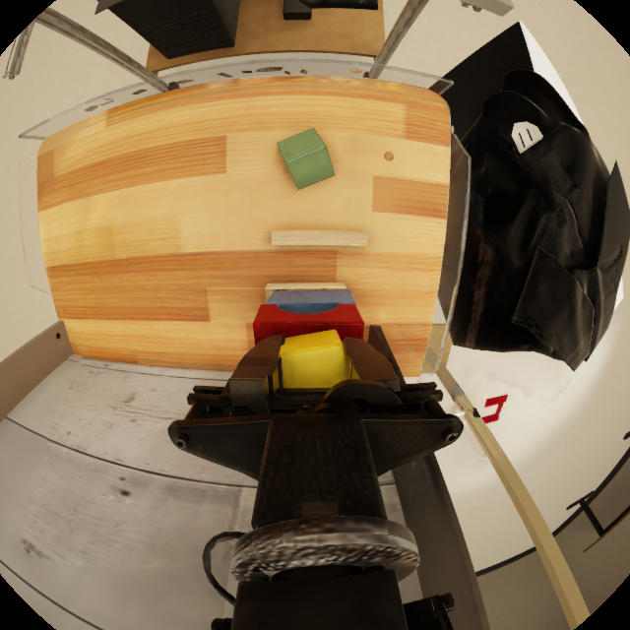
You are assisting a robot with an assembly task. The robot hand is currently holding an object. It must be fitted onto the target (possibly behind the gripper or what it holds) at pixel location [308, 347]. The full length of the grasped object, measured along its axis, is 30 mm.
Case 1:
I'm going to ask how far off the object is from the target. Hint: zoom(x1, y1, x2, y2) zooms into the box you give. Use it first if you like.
zoom(220, 280, 410, 470)
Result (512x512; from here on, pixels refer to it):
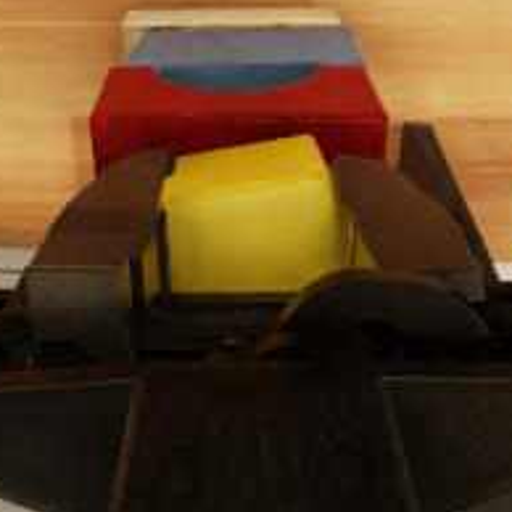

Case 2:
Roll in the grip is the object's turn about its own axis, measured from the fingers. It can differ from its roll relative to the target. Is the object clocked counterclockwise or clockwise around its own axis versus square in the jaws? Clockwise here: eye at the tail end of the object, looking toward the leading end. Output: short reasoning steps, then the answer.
Across its leading end, its midline runs from (182,227) to (323,203)
Square in the fingers, that would run from (181,216) to (324,214)
So it's rolled about 9° counterclockwise
So: counterclockwise

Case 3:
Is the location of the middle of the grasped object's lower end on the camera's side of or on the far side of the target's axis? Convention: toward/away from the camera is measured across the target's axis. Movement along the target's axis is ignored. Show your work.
Leading end at (253,215), target at (239,181)
Gap along the axis ≈ 7.1 mm
Pushed straight on, it lands at (252,197)
Its miss has a component of 16.4 px away from the camera
Scale that way ≈ 4.19 px/mm
Offset = 16.4 / 4.19 = 3.9 mm
So: far side

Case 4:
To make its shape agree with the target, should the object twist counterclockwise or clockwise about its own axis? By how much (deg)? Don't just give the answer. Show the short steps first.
Across its leading end, its midline runs from (182,227) to (323,203)
Matched to the target, that would run from (181,216) to (324,214)
So it's rolled about 9° counterclockwise
So: clockwise, 9 degrees

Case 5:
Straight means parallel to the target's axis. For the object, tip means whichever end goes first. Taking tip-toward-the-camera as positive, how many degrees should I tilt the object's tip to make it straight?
15 degrees

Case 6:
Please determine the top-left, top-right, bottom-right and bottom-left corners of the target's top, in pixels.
(87,116), (390,113), (379,239), (101,242)

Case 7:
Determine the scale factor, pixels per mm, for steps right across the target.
4.8

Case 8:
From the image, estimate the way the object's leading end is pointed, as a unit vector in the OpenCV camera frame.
[-0.02, -0.13, 0.99]
